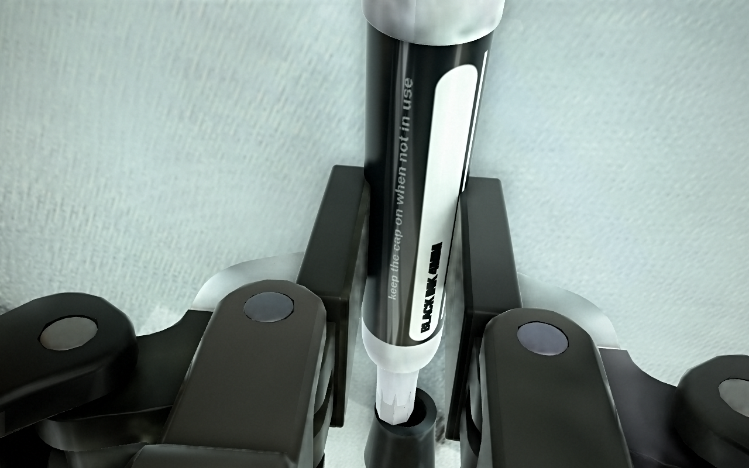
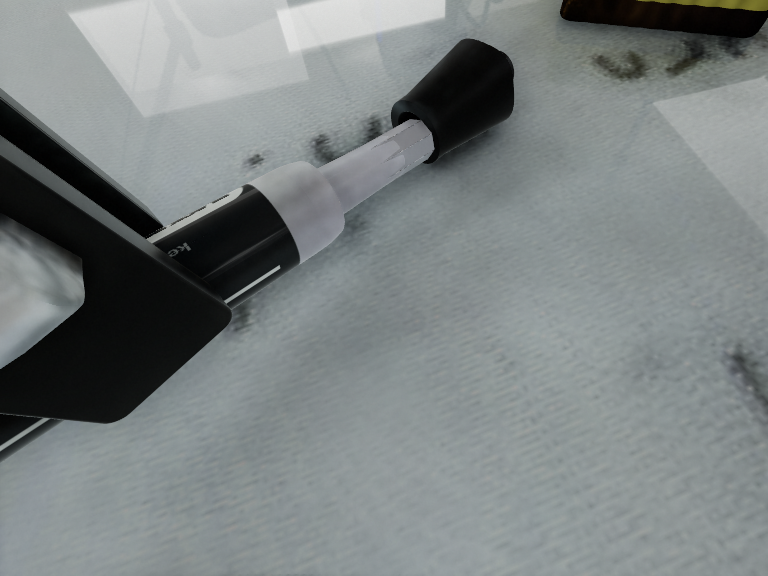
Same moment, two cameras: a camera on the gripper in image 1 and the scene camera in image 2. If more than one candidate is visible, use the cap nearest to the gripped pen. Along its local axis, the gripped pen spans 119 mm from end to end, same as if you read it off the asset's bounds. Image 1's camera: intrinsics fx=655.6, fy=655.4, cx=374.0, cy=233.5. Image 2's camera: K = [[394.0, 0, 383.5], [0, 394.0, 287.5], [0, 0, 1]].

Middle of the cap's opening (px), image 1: (405, 409)
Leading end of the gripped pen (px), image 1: (394, 407)
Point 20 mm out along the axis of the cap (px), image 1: (412, 353)
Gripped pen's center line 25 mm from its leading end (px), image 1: (399, 349)
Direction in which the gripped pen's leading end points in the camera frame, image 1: [-0.02, 0.69, 0.72]
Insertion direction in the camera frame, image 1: [-0.05, 0.80, 0.60]
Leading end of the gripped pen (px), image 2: (418, 139)
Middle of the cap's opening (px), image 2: (414, 133)
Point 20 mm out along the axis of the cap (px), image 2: (347, 184)
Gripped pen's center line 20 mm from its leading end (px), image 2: (349, 180)
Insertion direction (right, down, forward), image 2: [0.73, -0.64, 0.26]
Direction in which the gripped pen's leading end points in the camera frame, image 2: [0.72, -0.56, 0.40]
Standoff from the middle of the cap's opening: 1.4 mm
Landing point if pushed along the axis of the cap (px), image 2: (423, 136)
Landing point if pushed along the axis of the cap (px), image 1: (394, 411)
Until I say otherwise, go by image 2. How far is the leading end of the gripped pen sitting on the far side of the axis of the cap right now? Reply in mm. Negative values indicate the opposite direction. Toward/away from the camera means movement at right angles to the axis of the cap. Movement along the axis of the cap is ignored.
-2.5
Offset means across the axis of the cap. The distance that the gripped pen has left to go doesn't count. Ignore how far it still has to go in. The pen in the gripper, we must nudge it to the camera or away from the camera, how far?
Away from the camera, 2.5 mm.
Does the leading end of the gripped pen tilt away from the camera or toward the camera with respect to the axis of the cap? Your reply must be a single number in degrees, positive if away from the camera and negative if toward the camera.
7.5
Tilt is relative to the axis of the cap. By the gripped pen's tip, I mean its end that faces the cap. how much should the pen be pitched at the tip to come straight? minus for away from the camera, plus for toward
+7.5°
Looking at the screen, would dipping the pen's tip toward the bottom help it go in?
No
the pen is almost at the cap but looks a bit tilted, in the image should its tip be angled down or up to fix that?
its tip should be angled up.
